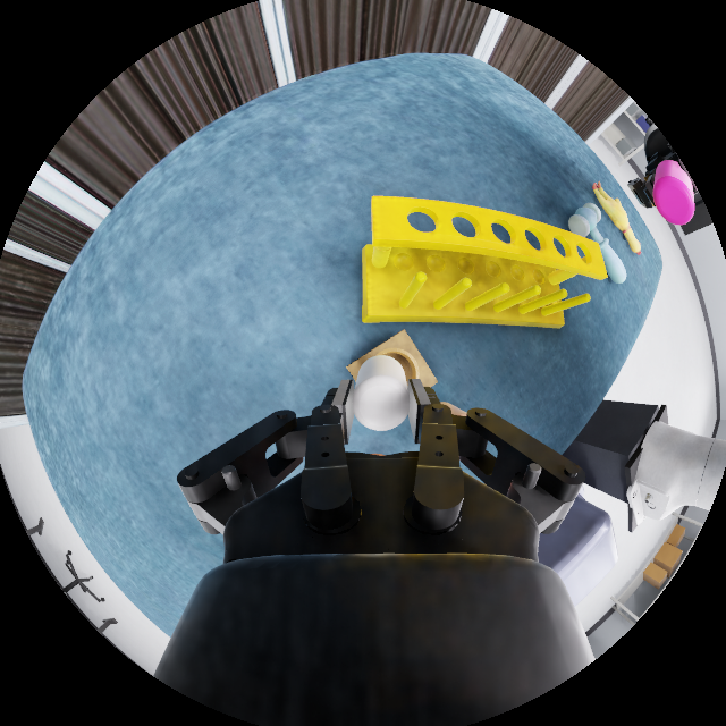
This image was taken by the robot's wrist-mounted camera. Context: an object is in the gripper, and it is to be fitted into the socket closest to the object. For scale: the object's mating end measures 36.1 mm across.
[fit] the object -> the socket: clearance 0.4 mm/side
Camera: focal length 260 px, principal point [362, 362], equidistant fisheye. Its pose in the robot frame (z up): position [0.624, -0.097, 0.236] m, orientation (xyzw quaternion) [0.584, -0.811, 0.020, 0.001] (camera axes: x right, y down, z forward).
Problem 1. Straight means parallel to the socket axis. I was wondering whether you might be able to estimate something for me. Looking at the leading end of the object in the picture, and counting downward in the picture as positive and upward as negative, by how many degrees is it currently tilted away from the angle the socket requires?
-13°
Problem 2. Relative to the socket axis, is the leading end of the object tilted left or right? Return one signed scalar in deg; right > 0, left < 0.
5
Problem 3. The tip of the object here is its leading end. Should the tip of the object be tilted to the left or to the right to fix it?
The tip should be tilted to the left.
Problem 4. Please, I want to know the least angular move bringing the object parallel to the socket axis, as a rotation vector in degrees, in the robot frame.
[8, 11, 0]
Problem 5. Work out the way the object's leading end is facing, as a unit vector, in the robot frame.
[0.18, -0.15, -0.97]
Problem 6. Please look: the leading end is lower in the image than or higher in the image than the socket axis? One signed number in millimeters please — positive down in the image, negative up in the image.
3
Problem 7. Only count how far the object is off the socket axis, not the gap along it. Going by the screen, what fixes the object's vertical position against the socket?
Bring it higher
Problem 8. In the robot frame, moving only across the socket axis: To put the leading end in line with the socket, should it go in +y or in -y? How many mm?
12 mm -y
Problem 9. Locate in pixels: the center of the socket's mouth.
[393, 374]
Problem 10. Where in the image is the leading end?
[381, 378]
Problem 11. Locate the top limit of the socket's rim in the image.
[393, 351]
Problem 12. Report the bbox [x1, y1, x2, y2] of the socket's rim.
[371, 351, 415, 396]
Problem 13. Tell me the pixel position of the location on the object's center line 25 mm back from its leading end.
[381, 387]
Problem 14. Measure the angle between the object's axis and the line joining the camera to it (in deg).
14
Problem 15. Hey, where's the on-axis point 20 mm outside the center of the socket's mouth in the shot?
[397, 374]
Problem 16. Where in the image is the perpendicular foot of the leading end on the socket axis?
[396, 374]
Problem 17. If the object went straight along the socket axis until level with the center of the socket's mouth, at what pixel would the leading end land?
[380, 378]
